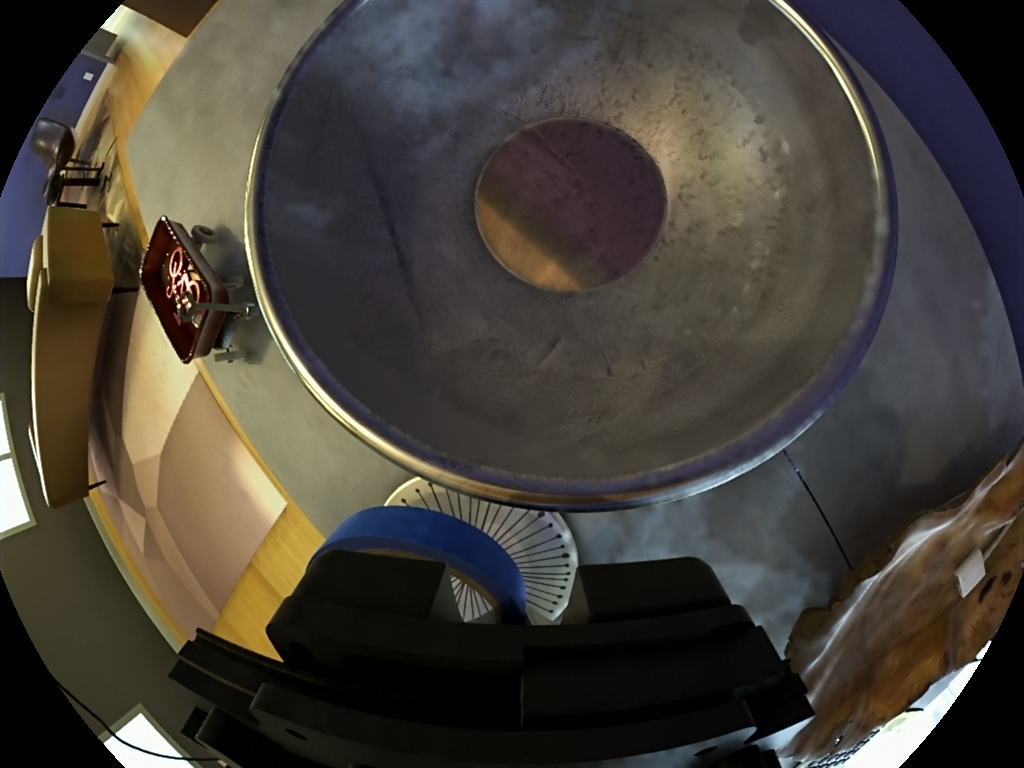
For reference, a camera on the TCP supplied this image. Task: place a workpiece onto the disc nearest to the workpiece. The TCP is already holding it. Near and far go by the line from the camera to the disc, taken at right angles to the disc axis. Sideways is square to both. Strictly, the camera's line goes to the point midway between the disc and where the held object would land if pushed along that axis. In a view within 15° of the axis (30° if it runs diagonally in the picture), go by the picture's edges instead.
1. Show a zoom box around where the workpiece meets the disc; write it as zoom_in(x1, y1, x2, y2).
zoom_in(200, 290, 630, 720)
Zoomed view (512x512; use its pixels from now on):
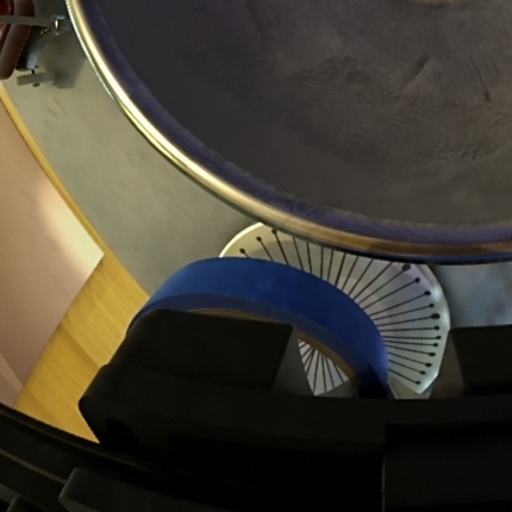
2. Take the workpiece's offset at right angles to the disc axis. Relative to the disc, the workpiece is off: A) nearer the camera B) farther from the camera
B
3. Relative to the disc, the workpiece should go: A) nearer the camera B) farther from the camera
A
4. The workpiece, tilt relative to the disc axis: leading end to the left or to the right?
left
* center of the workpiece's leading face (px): (261, 364)
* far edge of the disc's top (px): (277, 398)
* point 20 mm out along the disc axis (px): (305, 359)
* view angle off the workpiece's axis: 44 degrees
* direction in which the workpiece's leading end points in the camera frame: [0.02, -0.15, 0.99]
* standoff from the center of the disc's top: 25 mm
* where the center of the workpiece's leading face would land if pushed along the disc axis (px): (284, 329)
